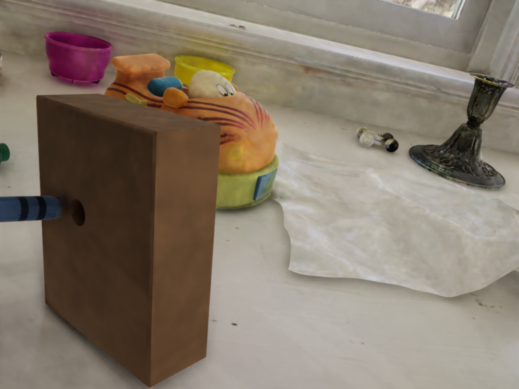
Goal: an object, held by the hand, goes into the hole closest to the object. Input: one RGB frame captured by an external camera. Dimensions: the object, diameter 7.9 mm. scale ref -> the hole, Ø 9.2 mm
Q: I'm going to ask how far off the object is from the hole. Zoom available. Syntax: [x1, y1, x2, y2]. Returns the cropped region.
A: [0, 130, 150, 280]
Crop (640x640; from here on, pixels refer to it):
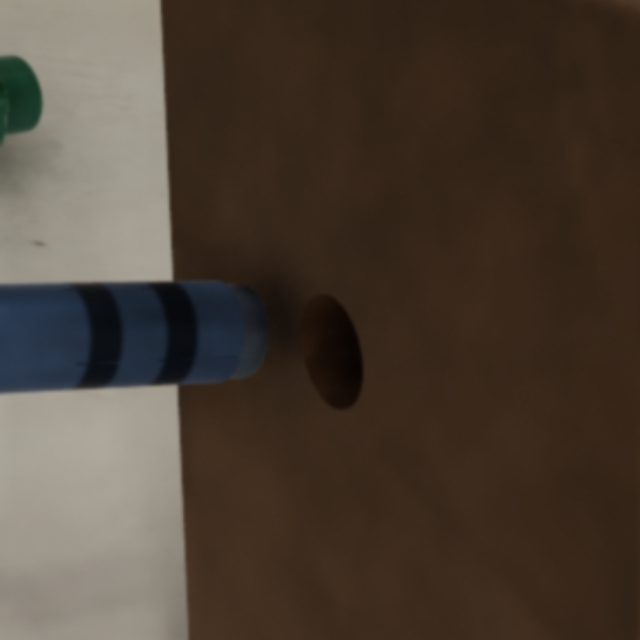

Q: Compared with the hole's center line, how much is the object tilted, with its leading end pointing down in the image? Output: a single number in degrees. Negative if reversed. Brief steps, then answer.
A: Leading end at (247, 330)
10 mm back along its center line: (122, 334)
If it were straight, that would be at (120, 355)
The difference has a component of 19.9 px up in the image
At about 13.32 px/mm, that's 19.9 / 13.32 = 1.5 mm
Its back end leans asin(1.5 / 10) = 9° that way, so its leading end points down in the image
Answer: 9

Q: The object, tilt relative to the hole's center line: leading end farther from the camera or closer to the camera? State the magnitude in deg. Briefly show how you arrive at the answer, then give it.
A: If it were straight, the object would be seen about 65° from end-on
It's seen about 60° from end-on
Its back end leans 65 - 60 = 5° closer to the camera, so its leading end points farther from the camera
Answer: Farther, 5 degrees

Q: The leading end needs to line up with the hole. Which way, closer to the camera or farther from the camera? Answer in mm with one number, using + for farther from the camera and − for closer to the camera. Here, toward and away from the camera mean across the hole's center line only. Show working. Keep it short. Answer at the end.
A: Leading end at (247, 330), hole at (331, 352)
Gap along the axis ≈ 2.8 mm
Pushed straight in, it lands at (280, 323)
Its miss has a component of 43.2 px farther from the camera
Scale that way ≈ 6.09 px/mm
Offset = 43.2 / 6.09 = 7.1 mm
Answer: -7.1
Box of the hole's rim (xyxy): [301, 293, 362, 410]
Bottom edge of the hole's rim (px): (344, 410)
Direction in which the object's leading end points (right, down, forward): [0.62, -0.01, 0.78]
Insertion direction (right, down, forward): [0.66, -0.17, 0.73]
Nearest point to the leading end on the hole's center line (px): (297, 359)
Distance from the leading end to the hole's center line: 7.7 mm
